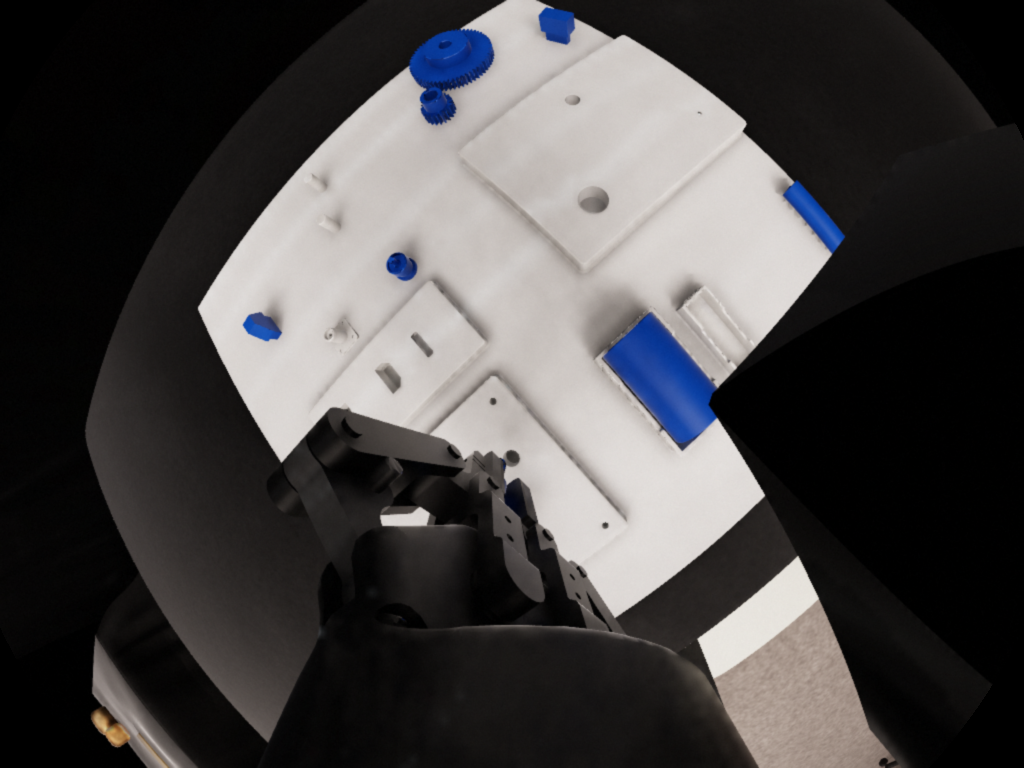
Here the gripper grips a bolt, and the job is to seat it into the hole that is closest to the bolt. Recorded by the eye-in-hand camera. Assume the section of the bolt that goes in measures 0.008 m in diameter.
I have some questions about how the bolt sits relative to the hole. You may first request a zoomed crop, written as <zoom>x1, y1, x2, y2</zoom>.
<zoom>430, 390, 530, 490</zoom>
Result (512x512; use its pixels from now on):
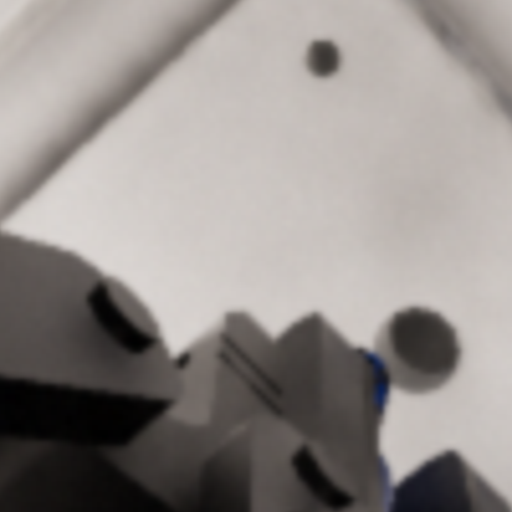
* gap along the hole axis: 14 mm

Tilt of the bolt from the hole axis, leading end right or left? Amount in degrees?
Hard to tell from this view: somewhere between 25° left and 34° right. A closer look or another angle would help.
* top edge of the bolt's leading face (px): [347, 342]
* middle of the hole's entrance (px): [416, 350]
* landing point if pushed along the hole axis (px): [376, 351]

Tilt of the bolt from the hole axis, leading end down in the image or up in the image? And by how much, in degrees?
Unclear from this view: probably between 56° up and 3° down. I'd look again from closer, or from another side.
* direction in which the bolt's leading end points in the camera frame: [0.08, -0.26, 0.96]
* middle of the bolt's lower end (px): [348, 380]

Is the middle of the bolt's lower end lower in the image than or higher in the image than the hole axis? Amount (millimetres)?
0 mm
